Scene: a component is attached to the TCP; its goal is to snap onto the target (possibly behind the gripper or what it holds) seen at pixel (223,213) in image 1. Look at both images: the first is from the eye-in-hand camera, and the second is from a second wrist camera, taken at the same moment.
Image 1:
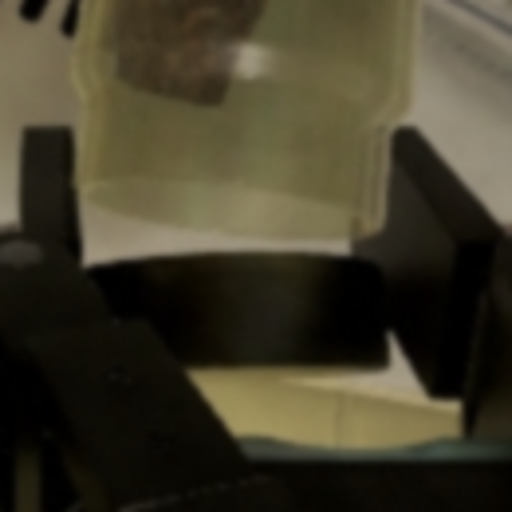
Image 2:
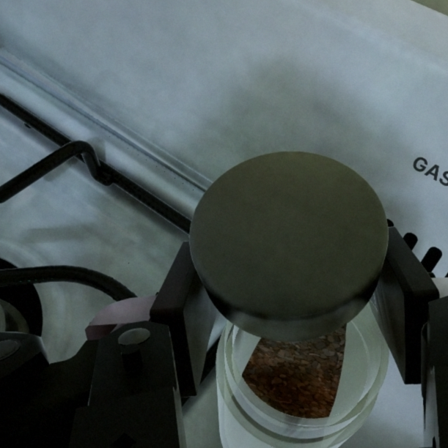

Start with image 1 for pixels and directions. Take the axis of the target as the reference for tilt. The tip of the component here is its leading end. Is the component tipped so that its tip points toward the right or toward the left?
Its tip points toward the left.
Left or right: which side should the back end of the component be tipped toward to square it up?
Left
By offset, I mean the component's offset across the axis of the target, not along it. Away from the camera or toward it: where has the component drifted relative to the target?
Away from it
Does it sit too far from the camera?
Yes.
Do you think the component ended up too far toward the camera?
No
